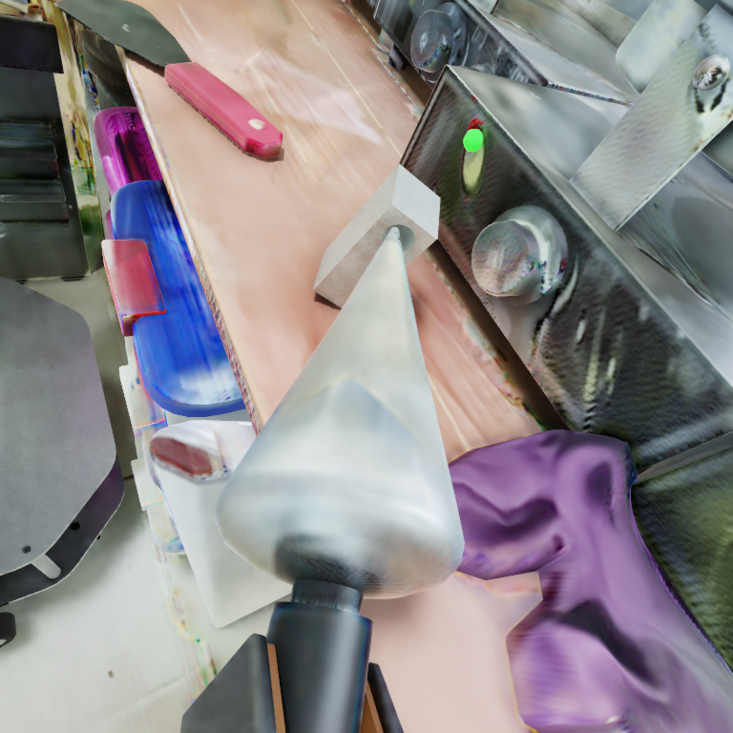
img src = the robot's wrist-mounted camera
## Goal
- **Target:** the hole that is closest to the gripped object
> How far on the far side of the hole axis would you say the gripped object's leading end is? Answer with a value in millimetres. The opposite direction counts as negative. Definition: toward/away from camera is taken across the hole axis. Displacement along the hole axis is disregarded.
-9.9

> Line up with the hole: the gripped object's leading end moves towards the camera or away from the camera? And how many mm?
Away, 9.9 mm

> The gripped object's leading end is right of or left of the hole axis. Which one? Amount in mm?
Left, 2.5 mm

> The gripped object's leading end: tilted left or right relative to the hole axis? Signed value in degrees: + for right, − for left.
0.5

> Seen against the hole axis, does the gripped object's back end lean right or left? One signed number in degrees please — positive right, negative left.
-0.5
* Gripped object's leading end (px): (395, 228)
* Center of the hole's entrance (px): (398, 239)
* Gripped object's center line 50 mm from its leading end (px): (381, 302)
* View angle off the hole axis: 35.7 degrees
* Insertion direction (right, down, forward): [0.14, -0.78, 0.61]
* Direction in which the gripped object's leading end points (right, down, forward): [0.15, -0.78, 0.60]
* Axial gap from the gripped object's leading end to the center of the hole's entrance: 6.2 mm
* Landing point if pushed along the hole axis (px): (396, 220)
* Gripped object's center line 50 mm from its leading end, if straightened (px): (382, 302)
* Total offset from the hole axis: 10.2 mm
